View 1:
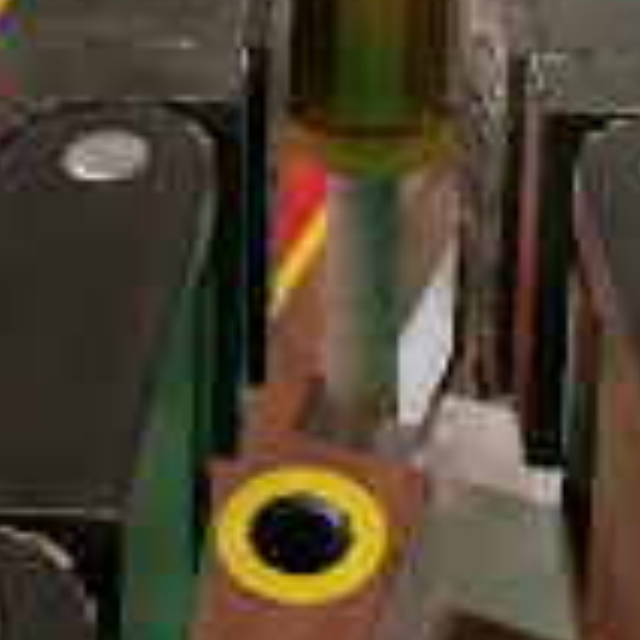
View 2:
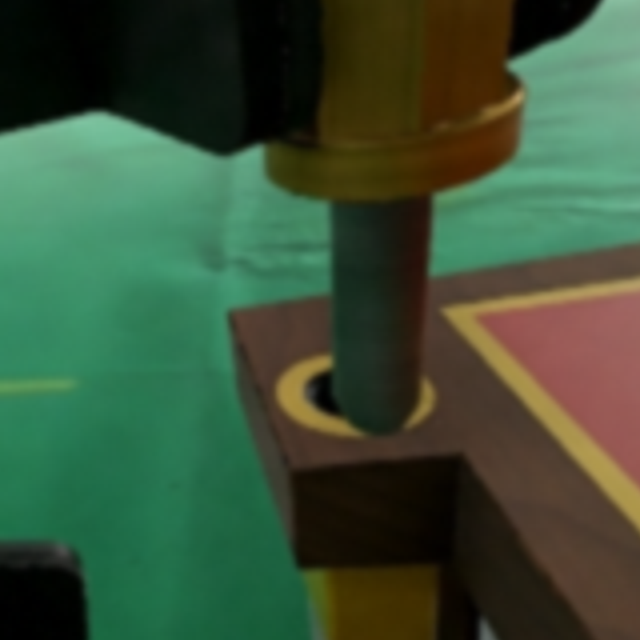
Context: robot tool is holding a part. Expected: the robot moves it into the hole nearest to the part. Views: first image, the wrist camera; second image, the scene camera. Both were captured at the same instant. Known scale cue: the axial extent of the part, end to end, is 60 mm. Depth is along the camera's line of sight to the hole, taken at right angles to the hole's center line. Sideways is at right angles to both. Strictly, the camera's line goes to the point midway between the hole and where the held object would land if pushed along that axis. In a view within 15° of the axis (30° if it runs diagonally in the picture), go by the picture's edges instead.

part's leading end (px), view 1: (358, 401)
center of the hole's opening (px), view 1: (301, 532)
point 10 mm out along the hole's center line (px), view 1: (303, 420)
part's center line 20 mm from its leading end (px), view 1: (364, 180)
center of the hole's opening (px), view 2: (351, 391)
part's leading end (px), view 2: (375, 421)
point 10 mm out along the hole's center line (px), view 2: (348, 307)
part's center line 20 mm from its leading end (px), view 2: (379, 209)
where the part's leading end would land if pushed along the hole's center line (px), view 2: (375, 461)
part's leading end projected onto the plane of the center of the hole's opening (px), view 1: (357, 449)

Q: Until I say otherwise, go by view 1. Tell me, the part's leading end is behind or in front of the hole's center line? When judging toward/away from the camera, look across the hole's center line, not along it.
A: behind

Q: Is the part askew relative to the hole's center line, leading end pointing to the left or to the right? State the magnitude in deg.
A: 0°

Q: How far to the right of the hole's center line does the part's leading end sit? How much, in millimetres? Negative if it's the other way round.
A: 4.4

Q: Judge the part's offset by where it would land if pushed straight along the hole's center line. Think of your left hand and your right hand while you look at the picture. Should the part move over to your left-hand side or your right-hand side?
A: It should move over to the left-hand side.

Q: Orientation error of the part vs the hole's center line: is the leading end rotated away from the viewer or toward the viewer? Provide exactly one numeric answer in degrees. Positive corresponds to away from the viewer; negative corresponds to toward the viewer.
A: -2

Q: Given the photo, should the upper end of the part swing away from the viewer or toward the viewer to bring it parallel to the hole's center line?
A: toward
